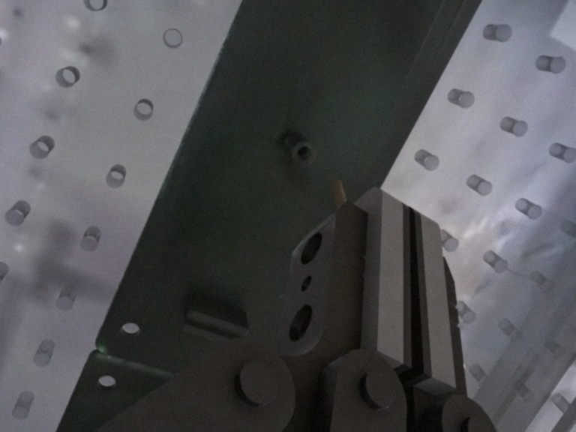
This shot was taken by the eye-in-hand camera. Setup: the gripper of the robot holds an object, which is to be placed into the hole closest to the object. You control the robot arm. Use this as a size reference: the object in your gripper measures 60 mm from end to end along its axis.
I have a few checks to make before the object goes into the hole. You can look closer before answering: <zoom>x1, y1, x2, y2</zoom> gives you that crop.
<zoom>280, 120, 380, 220</zoom>
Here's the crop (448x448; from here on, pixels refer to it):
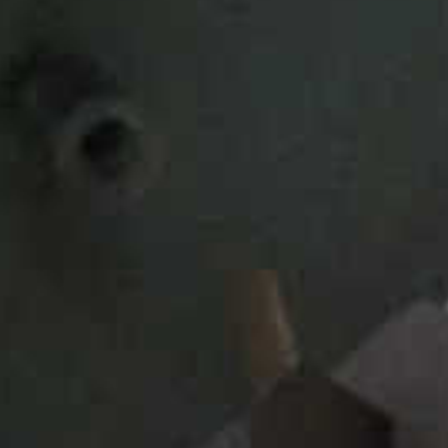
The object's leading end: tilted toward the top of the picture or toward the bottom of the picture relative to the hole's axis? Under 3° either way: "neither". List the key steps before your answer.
Leading end at (252, 283)
10 mm back along its center line: (276, 371)
If it were straight, that would be at (298, 337)
The difference has a component of 33.7 px toward the bottom of the picture
At about 17.63 px/mm, that's 33.7 / 17.63 = 1.9 mm
Its back end leans asin(1.9 / 10) = 11° that way, so its leading end points toward the top of the picture
Final answer: Up
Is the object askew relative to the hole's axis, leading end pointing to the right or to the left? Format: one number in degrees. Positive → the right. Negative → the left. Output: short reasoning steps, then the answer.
Leading end at (252, 283)
10 mm back along its center line: (276, 371)
If it were straight, that would be at (298, 337)
The difference has a component of 19.9 px to the left
At about 17.93 px/mm, that's 19.9 / 17.93 = 1.1 mm
Its back end leans asin(1.1 / 10) = 6° that way, so its leading end points to the right
Final answer: 6
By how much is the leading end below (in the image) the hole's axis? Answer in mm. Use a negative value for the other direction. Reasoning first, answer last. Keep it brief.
Leading end at (252, 283), hole at (110, 150)
Gap along the axis ≈ 34.4 mm
Pushed straight in, it lands at (132, 141)
Its miss has a component of 7.6 px toward the top of the picture
Scale that way ≈ 13.97 px/mm
Offset = 7.6 / 13.97 = 0.5 mm
Final answer: -0.5
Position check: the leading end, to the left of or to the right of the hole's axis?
Right
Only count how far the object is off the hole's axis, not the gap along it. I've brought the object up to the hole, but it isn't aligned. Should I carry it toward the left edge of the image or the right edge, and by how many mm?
The left edge, 1.6 mm
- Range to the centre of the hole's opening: 17.7 cm
